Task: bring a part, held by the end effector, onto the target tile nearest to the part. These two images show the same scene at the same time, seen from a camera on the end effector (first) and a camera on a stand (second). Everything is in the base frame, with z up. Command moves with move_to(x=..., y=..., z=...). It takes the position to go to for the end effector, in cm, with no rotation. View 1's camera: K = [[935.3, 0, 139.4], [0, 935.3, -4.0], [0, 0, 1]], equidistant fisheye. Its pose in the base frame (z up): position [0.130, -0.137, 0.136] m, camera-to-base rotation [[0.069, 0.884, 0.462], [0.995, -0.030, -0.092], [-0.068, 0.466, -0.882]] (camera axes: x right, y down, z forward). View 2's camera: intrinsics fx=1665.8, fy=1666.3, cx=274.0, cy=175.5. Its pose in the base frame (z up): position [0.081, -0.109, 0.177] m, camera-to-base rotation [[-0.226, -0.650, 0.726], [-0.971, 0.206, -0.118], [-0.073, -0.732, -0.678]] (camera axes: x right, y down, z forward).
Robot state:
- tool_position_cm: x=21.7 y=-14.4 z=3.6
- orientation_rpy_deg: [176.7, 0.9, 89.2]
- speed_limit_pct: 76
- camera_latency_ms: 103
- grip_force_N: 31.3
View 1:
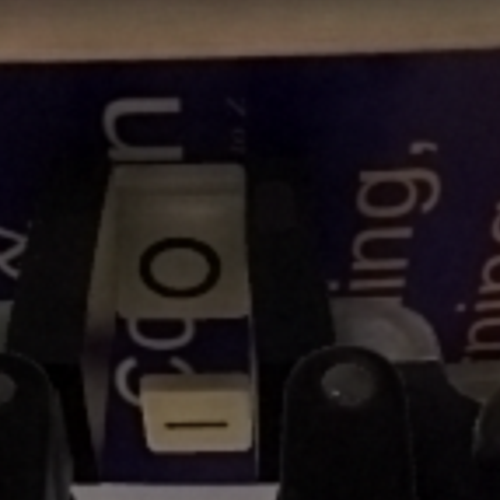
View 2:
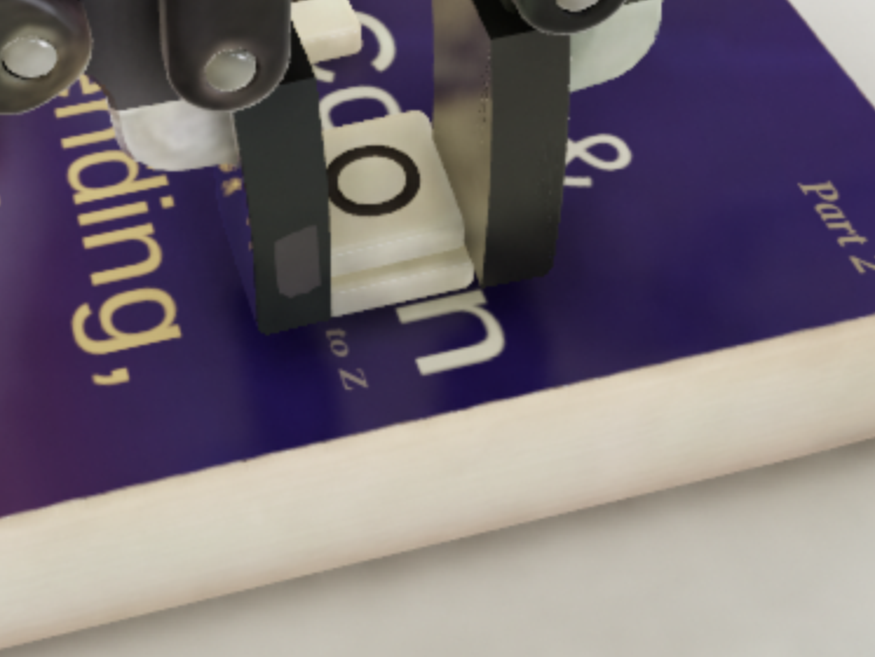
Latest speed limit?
76%
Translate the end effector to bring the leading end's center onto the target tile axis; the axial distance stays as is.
move_to(x=21.5, y=-14.4, z=3.6)
